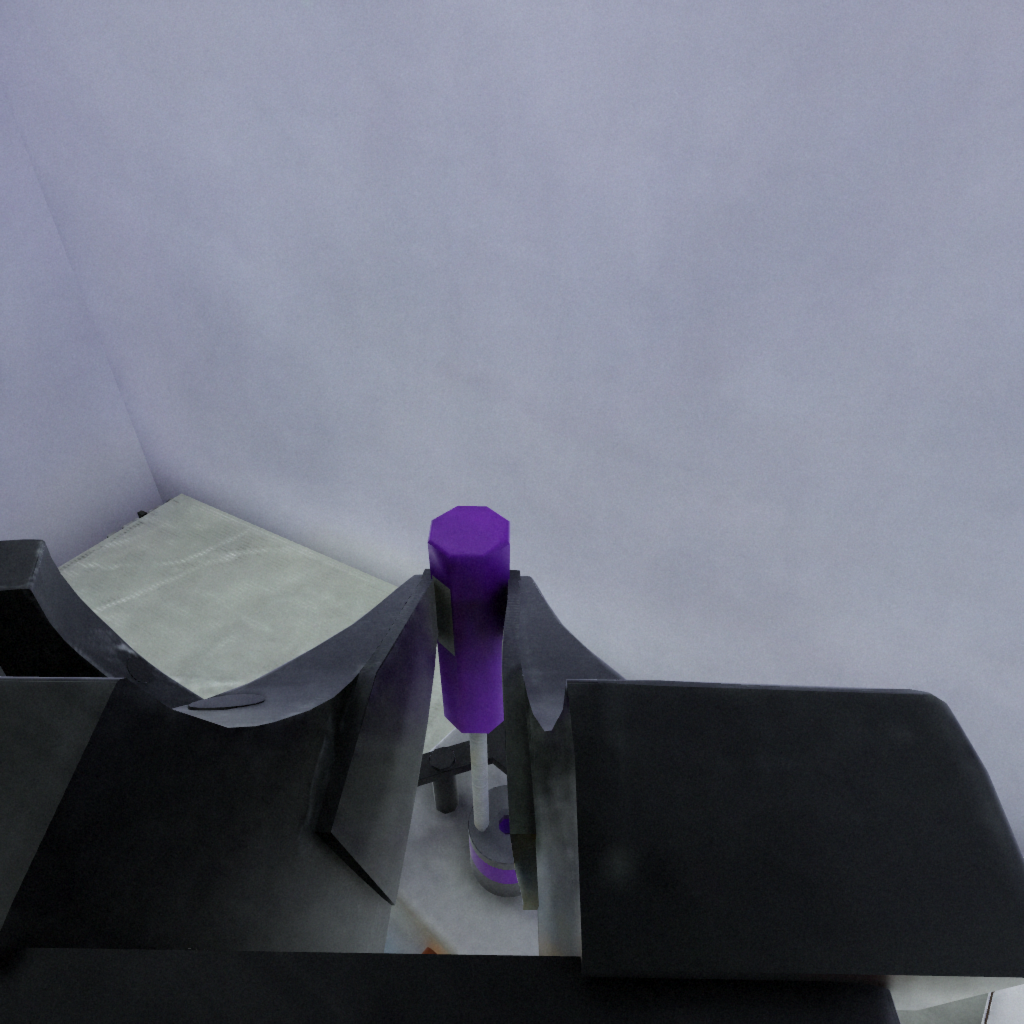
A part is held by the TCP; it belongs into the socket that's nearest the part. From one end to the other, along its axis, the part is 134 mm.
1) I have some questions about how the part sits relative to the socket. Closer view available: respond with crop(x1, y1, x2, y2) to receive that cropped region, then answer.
crop(420, 770, 550, 900)
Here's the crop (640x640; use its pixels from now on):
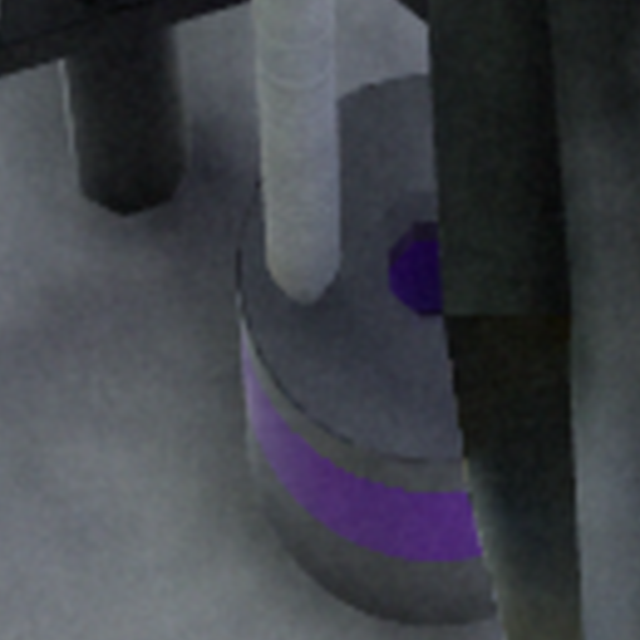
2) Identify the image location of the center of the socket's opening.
[437, 257]
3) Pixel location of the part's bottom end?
[304, 285]
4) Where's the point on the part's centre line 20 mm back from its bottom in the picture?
[299, 141]
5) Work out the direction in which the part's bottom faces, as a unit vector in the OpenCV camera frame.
[-0.01, 0.78, 0.63]
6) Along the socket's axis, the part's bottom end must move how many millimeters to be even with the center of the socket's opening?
0.9 mm
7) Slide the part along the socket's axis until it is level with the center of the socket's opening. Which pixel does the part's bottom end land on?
[305, 291]
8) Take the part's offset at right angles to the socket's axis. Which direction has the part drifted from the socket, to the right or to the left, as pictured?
It has drifted to the left.
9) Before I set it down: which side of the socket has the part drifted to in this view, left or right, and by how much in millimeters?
Left, 9.3 millimeters
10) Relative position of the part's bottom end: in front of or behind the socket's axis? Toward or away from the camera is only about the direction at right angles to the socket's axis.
in front
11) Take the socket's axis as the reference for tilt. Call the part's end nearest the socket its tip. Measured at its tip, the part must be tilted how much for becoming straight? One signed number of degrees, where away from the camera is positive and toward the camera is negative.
-2.7°
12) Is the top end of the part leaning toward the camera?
Yes
